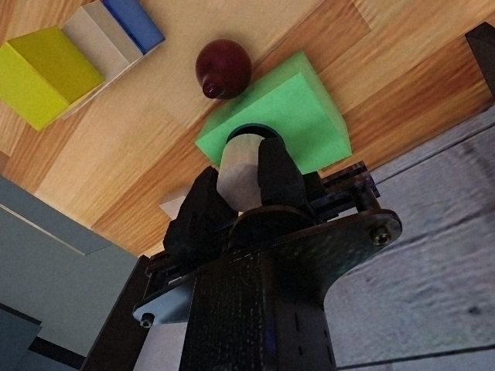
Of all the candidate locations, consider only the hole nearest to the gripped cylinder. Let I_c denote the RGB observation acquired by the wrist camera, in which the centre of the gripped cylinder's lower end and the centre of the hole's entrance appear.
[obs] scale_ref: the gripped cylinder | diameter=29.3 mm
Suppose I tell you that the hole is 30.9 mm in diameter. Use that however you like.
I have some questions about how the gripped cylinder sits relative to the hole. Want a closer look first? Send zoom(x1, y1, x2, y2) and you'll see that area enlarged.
zoom(210, 100, 320, 210)
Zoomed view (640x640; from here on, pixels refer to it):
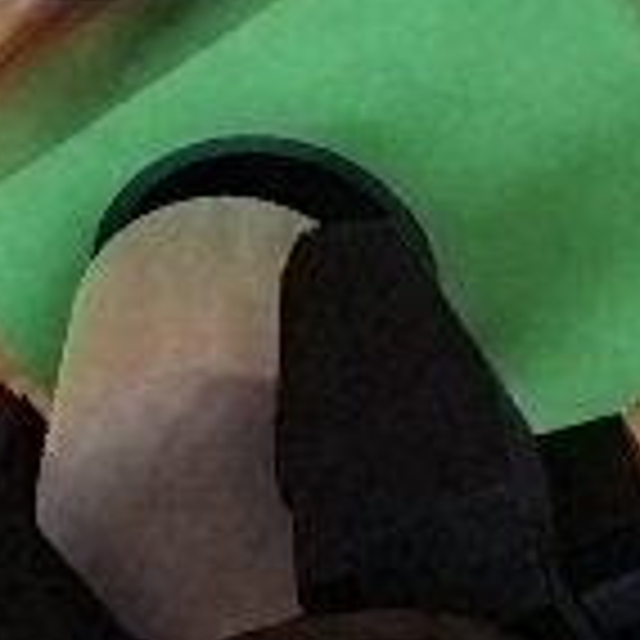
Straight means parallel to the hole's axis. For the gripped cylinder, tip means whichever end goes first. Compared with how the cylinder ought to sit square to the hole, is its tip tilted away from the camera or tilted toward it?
Away from the camera
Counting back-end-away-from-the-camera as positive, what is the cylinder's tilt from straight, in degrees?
-5 degrees
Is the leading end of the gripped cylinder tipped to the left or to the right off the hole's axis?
left
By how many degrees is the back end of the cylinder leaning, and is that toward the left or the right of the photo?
6°, toward the right.
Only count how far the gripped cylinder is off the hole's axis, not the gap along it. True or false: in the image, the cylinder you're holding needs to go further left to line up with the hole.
False
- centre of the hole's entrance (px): [263, 293]
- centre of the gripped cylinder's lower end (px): [226, 332]
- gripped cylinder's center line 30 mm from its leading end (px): [215, 522]
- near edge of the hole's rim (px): [299, 158]
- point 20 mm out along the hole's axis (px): [232, 415]
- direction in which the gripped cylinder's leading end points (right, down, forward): [0.03, -0.59, 0.80]
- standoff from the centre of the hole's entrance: 0.75 cm
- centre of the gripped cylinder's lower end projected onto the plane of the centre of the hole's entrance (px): [238, 290]
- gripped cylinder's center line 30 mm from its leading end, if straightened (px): [168, 539]
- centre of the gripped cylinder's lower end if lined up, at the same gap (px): [252, 335]
